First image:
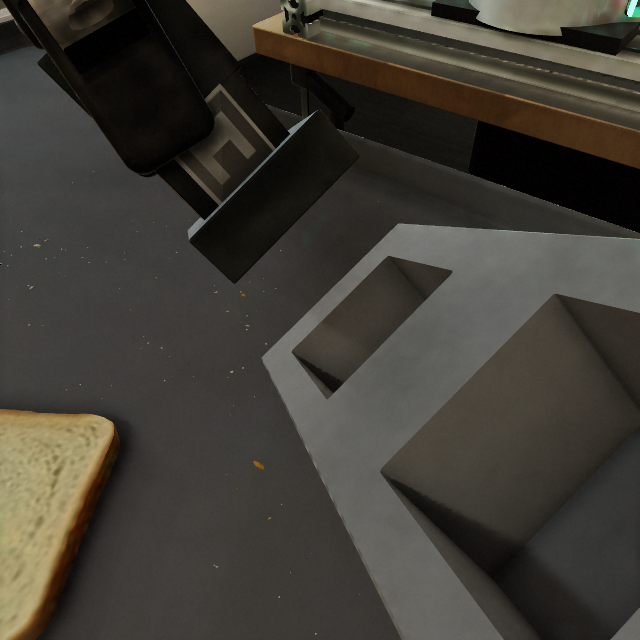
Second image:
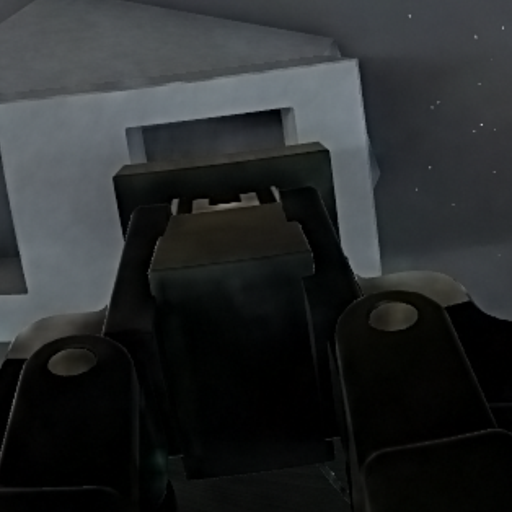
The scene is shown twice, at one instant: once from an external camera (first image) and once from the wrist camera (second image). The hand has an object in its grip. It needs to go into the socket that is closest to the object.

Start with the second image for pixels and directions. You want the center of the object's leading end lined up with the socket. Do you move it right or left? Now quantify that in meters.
Left, 0.0020 m
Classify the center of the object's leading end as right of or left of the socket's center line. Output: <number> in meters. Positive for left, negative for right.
-0.0020
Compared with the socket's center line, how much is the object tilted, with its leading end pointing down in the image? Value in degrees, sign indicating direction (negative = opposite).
1
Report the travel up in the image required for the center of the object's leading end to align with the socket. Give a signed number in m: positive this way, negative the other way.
0.0022
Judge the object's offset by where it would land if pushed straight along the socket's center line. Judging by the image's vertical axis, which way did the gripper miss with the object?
Down
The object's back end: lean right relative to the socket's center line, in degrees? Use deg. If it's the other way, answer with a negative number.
-1
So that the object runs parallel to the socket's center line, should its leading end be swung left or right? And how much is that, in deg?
Left, 1 degree
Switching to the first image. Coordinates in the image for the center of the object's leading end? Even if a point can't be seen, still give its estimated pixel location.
x=282, y=217
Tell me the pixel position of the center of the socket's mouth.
x=362, y=316
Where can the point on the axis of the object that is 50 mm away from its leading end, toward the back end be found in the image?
x=133, y=60
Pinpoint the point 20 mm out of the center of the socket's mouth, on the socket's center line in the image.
x=315, y=266
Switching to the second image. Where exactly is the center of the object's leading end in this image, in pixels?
x=234, y=246
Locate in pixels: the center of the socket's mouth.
x=221, y=199
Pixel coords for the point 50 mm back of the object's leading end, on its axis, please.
x=245, y=345
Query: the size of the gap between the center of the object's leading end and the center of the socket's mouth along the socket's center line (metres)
0.0351 m
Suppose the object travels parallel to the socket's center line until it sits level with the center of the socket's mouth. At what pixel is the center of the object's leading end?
x=228, y=206
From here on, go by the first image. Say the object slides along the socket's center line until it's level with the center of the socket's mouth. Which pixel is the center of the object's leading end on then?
x=366, y=309
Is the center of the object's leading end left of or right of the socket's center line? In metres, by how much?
Right, 0.0022 m
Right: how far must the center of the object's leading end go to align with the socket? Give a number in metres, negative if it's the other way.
-0.0022
